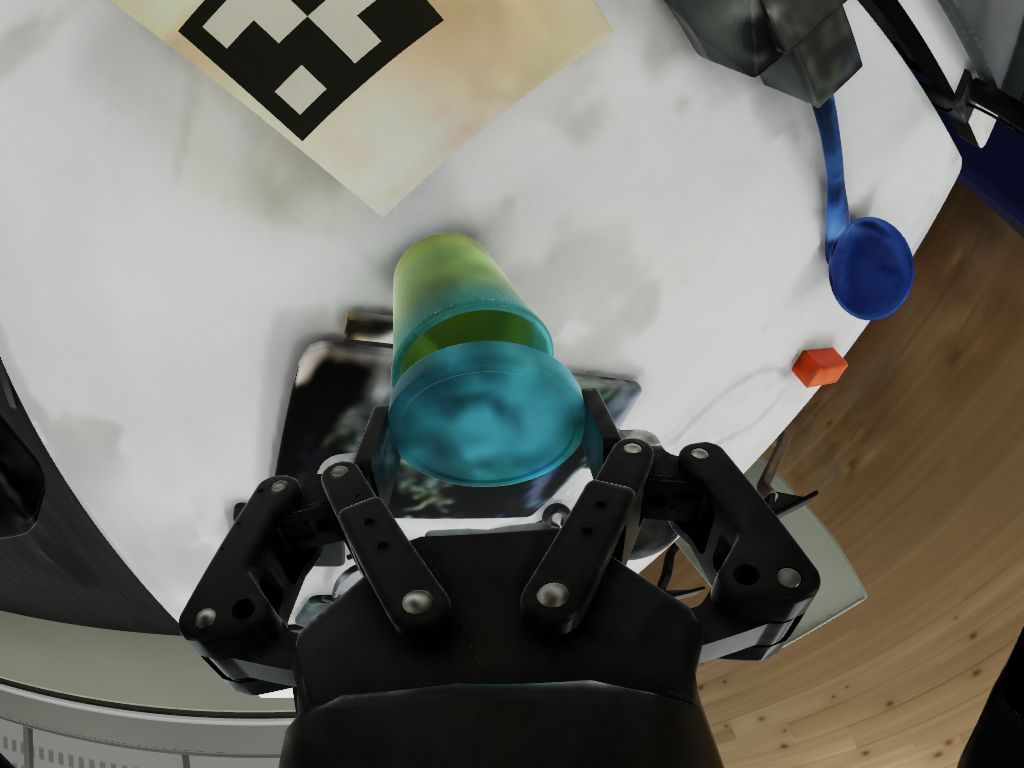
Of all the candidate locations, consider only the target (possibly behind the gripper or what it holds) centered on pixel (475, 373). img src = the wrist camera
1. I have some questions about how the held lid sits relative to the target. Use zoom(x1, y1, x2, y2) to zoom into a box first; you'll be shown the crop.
zoom(320, 250, 600, 530)
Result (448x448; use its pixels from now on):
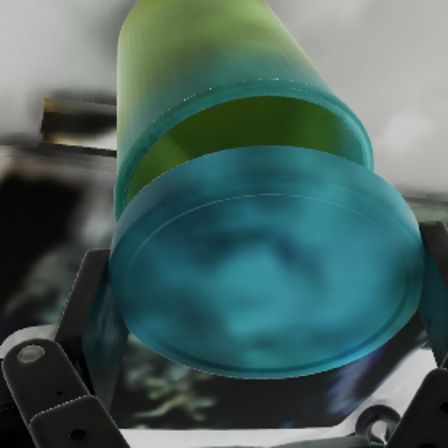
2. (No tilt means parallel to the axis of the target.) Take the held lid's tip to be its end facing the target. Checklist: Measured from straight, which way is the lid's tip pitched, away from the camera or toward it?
The tip is pitched 3° away from the camera.
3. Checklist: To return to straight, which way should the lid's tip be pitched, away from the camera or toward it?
The tip should be pitched 3° toward the camera.
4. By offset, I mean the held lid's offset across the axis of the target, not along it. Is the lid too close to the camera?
No.
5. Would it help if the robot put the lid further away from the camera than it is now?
No
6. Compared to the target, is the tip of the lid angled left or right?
Right.
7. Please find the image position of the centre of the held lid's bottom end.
[266, 263]
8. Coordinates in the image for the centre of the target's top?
[248, 197]
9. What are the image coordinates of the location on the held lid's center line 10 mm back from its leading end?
[268, 297]
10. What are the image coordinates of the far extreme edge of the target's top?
[275, 276]
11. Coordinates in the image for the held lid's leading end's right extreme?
[420, 237]
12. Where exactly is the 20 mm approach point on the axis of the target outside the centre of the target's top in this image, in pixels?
[268, 256]
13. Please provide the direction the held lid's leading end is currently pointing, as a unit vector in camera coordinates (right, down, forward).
[-0.07, -0.71, 0.70]
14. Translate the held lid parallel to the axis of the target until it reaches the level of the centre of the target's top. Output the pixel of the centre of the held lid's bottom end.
[247, 205]
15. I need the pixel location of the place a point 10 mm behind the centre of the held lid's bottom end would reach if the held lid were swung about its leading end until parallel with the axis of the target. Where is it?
[277, 296]
